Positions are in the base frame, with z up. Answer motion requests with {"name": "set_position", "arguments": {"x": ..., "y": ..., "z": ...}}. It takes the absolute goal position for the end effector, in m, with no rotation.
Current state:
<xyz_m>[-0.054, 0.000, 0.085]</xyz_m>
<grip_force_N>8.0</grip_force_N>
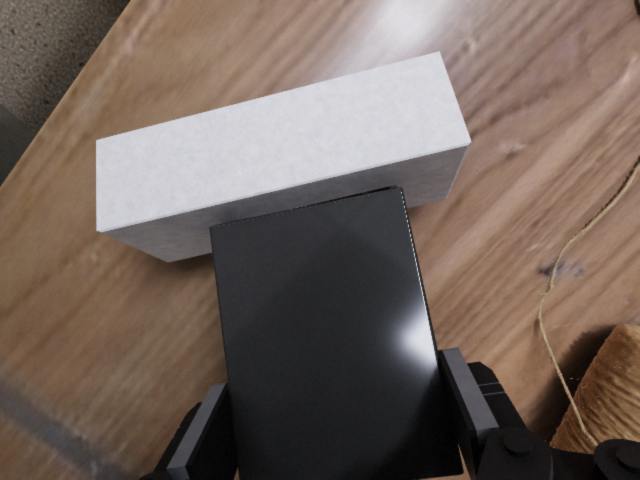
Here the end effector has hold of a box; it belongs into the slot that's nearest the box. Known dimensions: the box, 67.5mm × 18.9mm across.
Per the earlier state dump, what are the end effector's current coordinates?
[-0.054, 0.000, 0.085]
